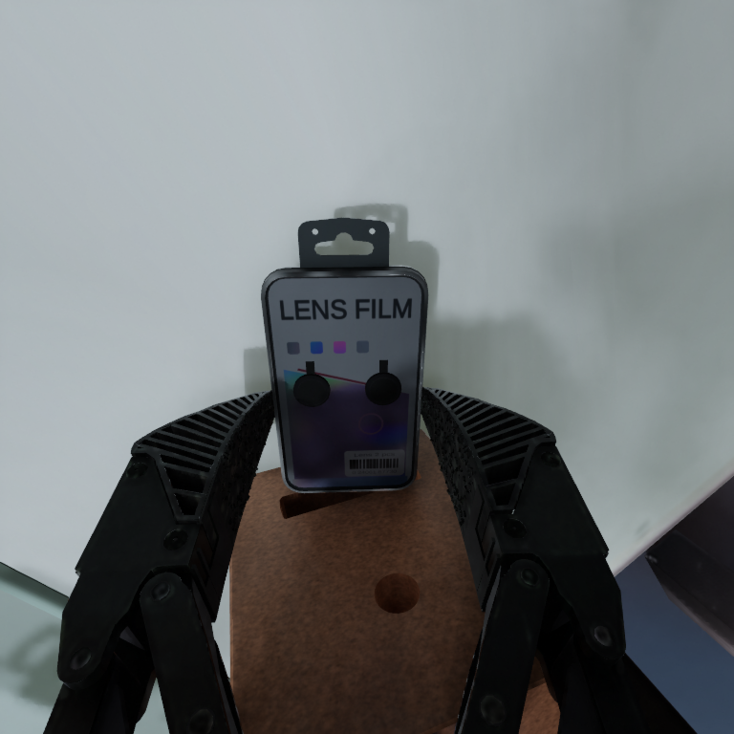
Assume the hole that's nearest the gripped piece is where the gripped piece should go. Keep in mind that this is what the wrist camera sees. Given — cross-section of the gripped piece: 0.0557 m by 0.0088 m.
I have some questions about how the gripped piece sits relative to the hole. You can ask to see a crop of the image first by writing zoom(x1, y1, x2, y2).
zoom(130, 130, 550, 550)
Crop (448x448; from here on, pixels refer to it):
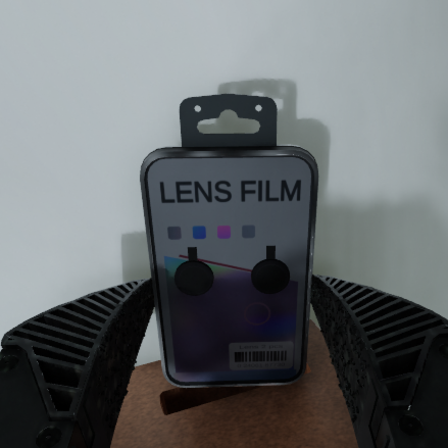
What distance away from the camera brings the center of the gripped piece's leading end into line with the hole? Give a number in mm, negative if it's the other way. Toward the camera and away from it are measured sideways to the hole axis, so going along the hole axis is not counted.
+2.5
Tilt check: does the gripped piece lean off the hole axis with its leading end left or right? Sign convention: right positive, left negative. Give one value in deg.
-5.9
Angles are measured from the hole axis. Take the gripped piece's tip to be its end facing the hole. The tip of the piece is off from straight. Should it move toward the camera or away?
toward
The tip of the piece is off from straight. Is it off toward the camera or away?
away
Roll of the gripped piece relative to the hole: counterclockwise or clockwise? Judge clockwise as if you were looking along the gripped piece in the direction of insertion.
Clockwise
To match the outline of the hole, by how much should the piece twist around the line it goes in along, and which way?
Anticlockwise, 15.1°.
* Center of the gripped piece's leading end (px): (235, 380)
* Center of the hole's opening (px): (236, 382)
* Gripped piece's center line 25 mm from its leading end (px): (233, 329)
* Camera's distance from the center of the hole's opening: 19.1 cm
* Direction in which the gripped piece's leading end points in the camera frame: [0.00, 0.89, 0.45]
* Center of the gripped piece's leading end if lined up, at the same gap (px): (235, 376)
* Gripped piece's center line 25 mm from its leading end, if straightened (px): (226, 326)
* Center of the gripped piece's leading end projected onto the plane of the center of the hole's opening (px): (235, 386)
